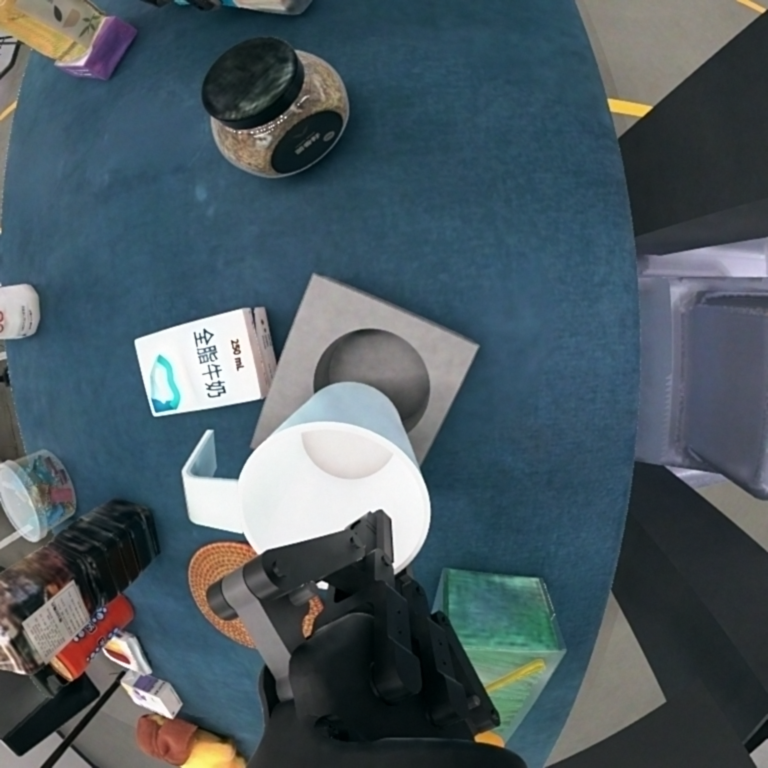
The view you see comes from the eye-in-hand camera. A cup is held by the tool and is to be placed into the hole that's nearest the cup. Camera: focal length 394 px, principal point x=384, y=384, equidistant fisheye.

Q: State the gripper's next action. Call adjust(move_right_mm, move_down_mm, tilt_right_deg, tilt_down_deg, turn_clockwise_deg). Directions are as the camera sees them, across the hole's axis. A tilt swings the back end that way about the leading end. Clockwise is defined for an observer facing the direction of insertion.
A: adjust(12.7, -28.6, -7, -1, 0)
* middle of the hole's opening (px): x=370, y=388
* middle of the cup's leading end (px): x=349, y=433
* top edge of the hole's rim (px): x=370, y=328
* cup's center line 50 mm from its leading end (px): x=342, y=464
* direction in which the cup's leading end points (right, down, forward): [-0.01, -0.21, 0.98]
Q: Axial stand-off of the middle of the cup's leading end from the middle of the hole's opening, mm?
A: Unclear from nearly end-on: probably 0 to 16 mm. A look from the side would settle it.
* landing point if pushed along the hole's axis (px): x=351, y=431
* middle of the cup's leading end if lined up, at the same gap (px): x=369, y=389
